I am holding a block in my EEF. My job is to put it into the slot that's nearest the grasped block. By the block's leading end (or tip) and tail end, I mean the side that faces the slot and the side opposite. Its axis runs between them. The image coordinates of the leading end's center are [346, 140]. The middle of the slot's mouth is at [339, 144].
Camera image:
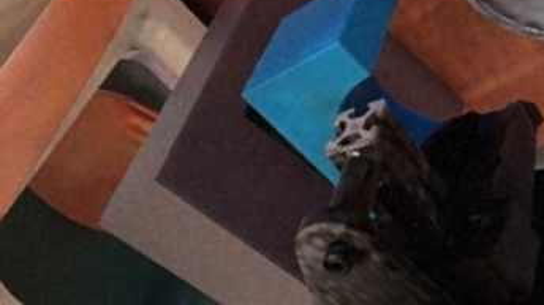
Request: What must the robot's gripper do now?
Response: Swing the block's tail end 7° toward the top of the picture, pivoting on its leading end. Move the block 33.3 mm away from the viewer. Then guide it straight in.

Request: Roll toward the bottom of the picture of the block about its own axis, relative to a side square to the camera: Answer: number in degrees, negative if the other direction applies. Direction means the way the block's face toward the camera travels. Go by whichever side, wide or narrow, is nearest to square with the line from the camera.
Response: 32
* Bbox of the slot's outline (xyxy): [243, 46, 416, 241]
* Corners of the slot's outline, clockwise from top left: [273, 46], [416, 167], [405, 241], [243, 115]
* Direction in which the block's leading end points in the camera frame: [-0.77, 0.37, 0.52]
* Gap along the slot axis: 27.3 mm
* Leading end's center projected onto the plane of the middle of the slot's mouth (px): [274, 186]
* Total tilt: 7°
